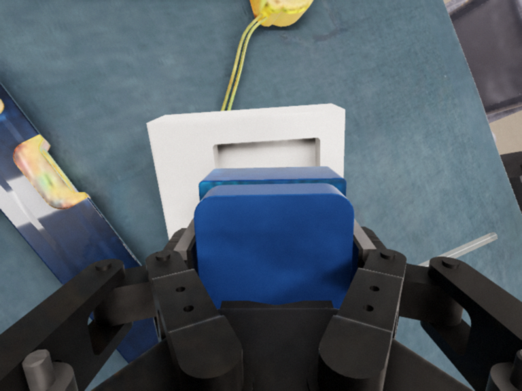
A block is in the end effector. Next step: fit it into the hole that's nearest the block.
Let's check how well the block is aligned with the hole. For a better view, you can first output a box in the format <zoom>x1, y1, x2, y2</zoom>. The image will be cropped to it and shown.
<zoom>130, 70, 410, 350</zoom>
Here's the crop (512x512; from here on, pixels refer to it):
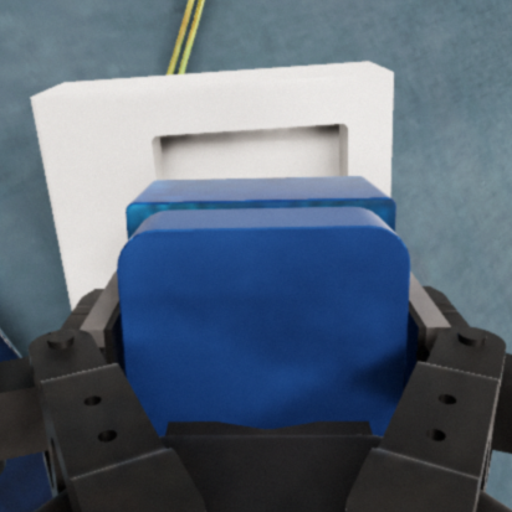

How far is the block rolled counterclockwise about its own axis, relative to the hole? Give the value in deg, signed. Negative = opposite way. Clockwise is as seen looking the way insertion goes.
-2

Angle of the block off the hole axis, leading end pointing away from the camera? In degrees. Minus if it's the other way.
7

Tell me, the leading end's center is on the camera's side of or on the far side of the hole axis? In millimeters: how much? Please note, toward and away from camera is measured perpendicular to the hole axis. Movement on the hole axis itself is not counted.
9 mm to the far side

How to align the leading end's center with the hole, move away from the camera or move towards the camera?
Towards
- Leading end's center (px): (259, 281)
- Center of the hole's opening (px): (254, 222)
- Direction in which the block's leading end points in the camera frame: [0.02, -0.23, 0.97]
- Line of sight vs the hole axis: 20°
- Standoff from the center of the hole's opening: 28 mm
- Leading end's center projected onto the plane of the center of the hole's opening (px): (257, 245)
